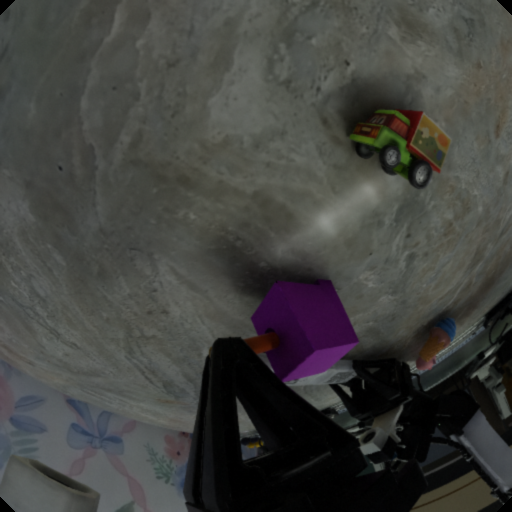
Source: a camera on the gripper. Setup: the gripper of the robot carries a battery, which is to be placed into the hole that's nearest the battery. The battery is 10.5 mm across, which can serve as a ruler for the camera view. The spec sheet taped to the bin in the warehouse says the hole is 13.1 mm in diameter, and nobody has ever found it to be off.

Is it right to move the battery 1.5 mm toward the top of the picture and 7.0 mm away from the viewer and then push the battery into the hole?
Not yet. Tilt the battery's rear end 9 degrees toward the top of the picture and 4 degrees away from the viewer, pivoting on its leading end. Then make that move, and slide it straight in.
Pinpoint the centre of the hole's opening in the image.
(270, 337)
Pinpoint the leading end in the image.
(274, 339)
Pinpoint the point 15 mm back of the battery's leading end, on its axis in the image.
(255, 345)
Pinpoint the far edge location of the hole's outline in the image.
(264, 338)
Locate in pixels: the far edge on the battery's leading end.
(269, 340)
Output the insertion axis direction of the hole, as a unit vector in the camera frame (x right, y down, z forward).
[0.83, 0.15, 0.54]
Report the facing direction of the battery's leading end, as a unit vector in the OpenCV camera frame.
[0.77, 0.01, 0.64]
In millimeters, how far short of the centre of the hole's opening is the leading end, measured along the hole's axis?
2.0 mm
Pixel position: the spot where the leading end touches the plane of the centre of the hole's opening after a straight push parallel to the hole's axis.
(277, 339)
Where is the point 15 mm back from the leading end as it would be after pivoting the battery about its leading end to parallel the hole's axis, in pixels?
(254, 341)
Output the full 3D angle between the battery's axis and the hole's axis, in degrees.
10 degrees
